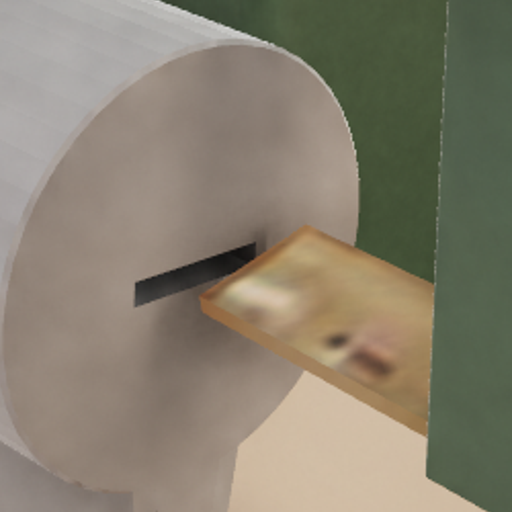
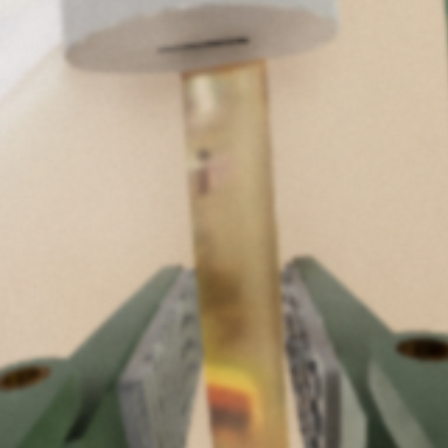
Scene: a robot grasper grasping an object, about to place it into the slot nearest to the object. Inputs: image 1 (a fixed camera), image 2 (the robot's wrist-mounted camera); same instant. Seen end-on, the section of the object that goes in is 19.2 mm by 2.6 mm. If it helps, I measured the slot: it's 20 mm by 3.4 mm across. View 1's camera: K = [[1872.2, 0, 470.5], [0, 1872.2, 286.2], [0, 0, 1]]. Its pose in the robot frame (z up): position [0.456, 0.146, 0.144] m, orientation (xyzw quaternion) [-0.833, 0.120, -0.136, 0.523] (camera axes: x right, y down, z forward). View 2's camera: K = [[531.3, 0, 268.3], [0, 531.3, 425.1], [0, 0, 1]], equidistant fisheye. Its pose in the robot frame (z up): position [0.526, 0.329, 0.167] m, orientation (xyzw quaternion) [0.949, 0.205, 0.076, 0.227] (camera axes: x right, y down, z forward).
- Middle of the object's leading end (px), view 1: (252, 266)
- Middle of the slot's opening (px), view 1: (196, 273)
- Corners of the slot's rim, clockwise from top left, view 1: (134, 282), (255, 241), (254, 265), (133, 307)
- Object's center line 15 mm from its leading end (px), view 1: (338, 309)
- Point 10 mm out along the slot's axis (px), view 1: (252, 301)
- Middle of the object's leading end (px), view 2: (223, 63)
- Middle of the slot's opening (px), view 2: (202, 44)
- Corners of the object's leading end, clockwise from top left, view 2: (180, 68), (265, 57), (268, 59), (184, 69)
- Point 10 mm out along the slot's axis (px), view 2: (206, 86)
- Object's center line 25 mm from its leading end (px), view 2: (231, 171)
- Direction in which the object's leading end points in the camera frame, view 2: [-0.06, -0.88, -0.47]
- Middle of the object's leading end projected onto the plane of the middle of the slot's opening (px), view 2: (221, 40)
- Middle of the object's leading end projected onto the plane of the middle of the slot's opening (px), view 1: (222, 251)
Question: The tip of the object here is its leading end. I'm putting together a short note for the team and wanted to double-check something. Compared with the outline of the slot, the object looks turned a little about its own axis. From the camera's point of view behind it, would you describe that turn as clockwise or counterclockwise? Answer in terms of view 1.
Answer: Counterclockwise
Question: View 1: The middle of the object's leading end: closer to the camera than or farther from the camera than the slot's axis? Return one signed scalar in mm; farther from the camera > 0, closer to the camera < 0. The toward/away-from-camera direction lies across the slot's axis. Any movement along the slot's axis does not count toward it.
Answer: 2.6
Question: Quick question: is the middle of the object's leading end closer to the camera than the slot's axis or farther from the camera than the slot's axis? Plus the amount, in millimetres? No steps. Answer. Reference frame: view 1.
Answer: 2.6 mm farther
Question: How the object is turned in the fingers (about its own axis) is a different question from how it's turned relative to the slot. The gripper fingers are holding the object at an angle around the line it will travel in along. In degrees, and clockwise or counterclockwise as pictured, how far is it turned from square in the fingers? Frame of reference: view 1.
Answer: 13 degrees, counterclockwise
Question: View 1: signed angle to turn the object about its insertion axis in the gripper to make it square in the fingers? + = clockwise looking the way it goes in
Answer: +13°
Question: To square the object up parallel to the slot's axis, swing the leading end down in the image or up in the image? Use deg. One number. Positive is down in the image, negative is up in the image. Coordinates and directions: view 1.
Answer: 1
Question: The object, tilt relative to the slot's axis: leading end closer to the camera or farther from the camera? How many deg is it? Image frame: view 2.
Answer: 0°
